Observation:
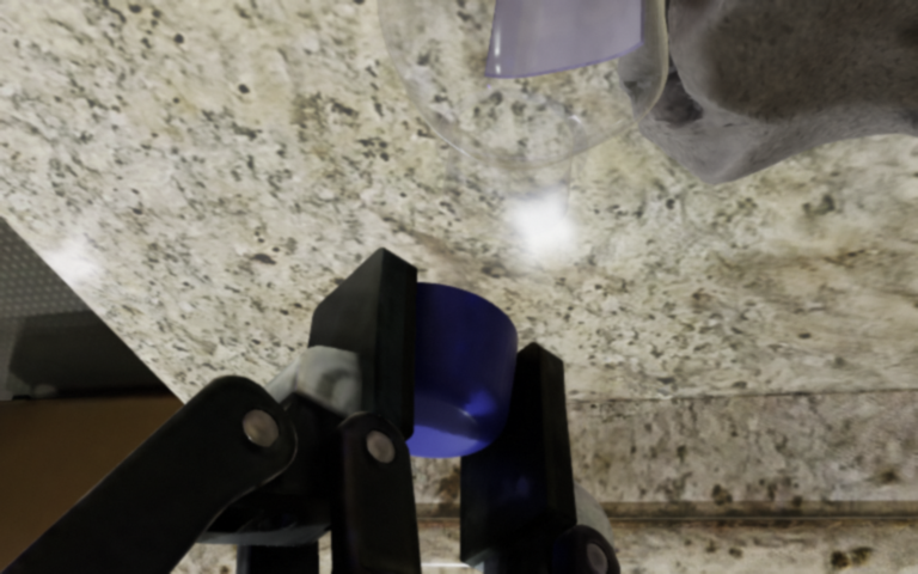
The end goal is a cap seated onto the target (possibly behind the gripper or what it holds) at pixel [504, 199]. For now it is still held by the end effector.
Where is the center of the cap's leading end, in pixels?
[435, 331]

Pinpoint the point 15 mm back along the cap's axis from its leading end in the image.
[422, 401]

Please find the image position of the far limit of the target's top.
[497, 239]

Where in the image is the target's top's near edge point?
[513, 154]

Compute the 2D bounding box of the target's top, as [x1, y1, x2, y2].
[442, 153, 569, 240]

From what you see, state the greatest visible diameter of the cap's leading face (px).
168

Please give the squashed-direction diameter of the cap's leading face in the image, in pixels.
91

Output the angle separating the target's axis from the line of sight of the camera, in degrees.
48.4

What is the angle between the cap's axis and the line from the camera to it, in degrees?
56.9

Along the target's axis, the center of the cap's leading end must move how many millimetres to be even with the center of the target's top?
29.6 mm

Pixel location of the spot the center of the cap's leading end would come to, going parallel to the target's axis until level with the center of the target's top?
[455, 211]

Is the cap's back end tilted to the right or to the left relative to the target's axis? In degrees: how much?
0.7 deg left

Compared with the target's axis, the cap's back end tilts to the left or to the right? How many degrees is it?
0.7 deg left

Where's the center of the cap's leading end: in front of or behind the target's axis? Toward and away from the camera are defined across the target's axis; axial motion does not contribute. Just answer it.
behind
